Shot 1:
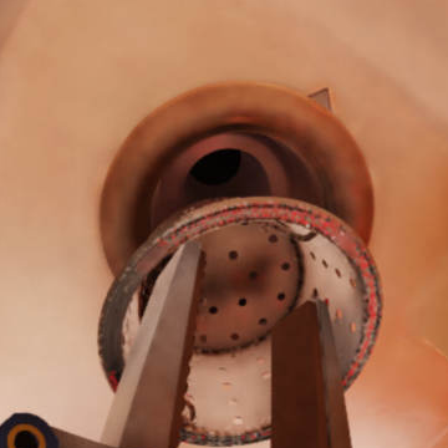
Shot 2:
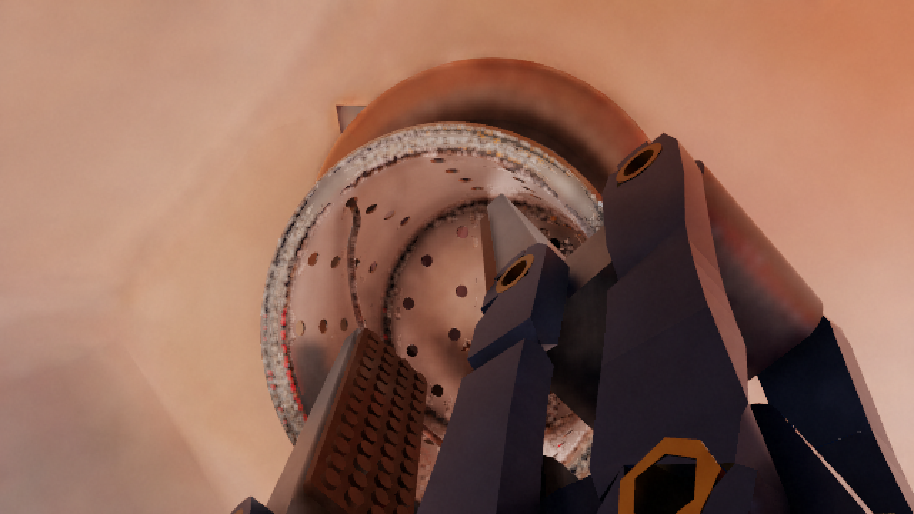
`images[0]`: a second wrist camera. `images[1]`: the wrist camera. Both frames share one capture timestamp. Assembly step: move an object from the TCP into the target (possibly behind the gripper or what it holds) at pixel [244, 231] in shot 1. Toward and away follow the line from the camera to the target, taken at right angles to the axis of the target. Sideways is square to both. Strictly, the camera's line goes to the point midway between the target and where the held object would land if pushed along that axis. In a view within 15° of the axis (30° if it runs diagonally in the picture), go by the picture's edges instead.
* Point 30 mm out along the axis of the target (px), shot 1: (258, 264)
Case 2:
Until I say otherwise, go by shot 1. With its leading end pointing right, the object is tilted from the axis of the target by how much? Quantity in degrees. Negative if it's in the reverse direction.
-7
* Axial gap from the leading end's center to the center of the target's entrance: 1.52 cm
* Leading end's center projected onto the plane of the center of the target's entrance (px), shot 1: (219, 264)
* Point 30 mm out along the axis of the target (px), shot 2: (435, 269)
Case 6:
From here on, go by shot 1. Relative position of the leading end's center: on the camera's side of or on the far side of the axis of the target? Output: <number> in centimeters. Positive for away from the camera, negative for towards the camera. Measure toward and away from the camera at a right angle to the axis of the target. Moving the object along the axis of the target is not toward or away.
1.09
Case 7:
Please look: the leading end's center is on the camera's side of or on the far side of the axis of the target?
Far side
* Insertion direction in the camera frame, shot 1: [-0.13, -0.36, 0.92]
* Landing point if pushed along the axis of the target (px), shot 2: (508, 311)
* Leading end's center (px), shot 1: (222, 282)
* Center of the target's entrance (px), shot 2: (473, 261)
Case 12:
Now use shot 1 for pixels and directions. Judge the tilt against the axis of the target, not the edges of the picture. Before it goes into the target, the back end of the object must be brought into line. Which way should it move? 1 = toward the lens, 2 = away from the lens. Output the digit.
2
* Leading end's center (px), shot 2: (494, 319)
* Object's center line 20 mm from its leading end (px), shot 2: (468, 322)
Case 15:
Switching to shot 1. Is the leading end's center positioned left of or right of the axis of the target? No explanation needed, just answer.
Left
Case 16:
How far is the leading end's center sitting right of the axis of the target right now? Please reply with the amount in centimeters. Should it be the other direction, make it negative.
-1.32
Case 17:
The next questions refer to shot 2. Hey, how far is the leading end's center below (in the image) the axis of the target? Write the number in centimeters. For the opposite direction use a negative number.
1.65
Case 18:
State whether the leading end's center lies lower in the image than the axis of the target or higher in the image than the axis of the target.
Lower
